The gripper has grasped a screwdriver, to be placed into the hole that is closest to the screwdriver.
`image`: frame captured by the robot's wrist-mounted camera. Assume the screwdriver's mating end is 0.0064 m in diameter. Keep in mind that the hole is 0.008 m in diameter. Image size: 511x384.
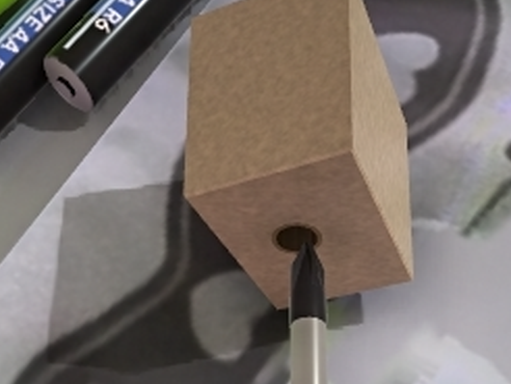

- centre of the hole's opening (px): (296, 239)
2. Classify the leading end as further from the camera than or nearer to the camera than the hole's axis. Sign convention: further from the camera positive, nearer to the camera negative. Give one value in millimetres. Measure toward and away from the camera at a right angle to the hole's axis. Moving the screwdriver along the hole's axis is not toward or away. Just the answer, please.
-9
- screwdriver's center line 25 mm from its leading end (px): (308, 368)
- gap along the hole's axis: 7 mm
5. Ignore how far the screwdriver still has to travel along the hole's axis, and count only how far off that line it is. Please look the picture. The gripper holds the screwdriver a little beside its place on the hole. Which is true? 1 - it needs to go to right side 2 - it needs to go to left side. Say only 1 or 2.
2
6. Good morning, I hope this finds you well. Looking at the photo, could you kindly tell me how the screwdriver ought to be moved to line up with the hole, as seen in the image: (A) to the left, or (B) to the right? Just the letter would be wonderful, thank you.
A
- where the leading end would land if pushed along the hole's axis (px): (307, 208)
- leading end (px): (307, 244)
